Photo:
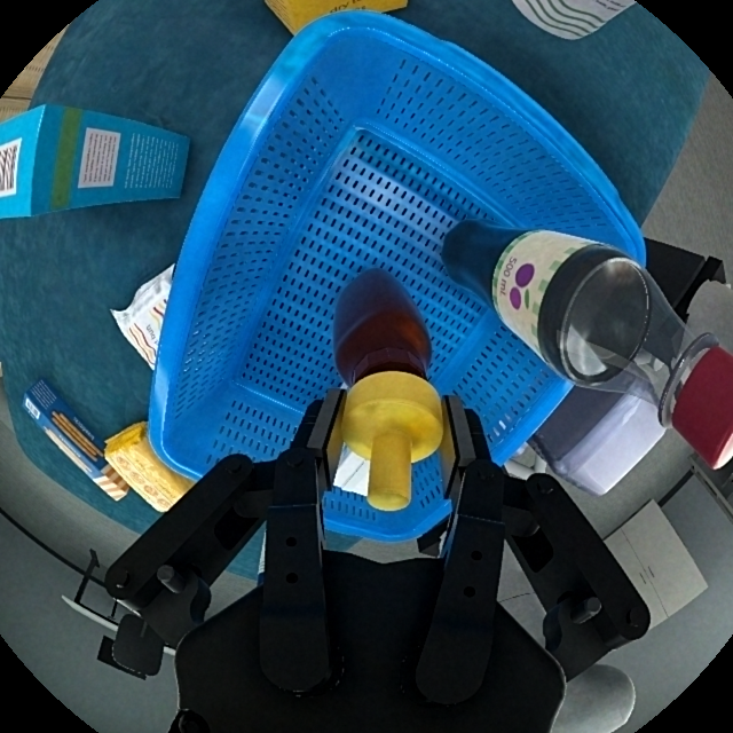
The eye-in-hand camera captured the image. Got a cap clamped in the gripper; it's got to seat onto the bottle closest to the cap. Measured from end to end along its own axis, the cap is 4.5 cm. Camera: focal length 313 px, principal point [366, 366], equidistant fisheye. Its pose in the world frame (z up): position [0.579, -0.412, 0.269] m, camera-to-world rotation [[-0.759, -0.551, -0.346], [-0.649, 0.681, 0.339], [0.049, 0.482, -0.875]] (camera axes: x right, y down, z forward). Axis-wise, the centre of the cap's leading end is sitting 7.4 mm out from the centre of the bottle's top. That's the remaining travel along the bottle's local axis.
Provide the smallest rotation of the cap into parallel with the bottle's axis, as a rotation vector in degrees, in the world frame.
[13, 0, 0]
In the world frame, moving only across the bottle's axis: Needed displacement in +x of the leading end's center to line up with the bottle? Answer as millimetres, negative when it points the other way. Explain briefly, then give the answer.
Move right ≈ 0.6 mm, along [-0.61, -0.79, 0.00]
Move away from the camera ≈ -2.5 mm, along [-0.79, 0.61, 0.00]
x: 0.6 × -0.61 + -2.5 × -0.79 = 1.6 mm
So: 1.6
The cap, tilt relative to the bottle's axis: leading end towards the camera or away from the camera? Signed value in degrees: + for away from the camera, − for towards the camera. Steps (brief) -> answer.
If it were straight, the cap would be seen about 37° from end-on
It's seen about 46° from end-on
Its rear end leans 46 - 37 = 9° away from the camera, so its leading end points towards the camera
So: -9
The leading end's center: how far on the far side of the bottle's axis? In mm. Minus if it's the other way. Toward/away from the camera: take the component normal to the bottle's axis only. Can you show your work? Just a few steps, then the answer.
Leading end at [393, 407], bottle at [391, 392]
Gap along the axis ≈ 7.4 mm
Pushed straight on, it lands at [391, 397]
Its miss has a component of 4.6 px away from the camera
Scale that way ≈ 1.85 px/mm
Offset = 4.6 / 1.85 = 2.5 mm
So: 2.5
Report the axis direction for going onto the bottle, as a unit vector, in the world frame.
[0.00, 0.00, -1.00]
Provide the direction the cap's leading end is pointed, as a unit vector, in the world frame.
[0.01, -0.22, -0.98]
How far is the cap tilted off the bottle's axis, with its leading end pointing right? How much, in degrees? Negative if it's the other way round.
10
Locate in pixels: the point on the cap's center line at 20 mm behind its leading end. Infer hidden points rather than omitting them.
[391, 445]
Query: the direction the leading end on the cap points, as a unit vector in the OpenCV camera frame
[0.09, -0.62, 0.78]
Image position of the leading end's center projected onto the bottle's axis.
[393, 402]
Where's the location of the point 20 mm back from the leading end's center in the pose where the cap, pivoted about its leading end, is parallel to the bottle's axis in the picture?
[399, 439]
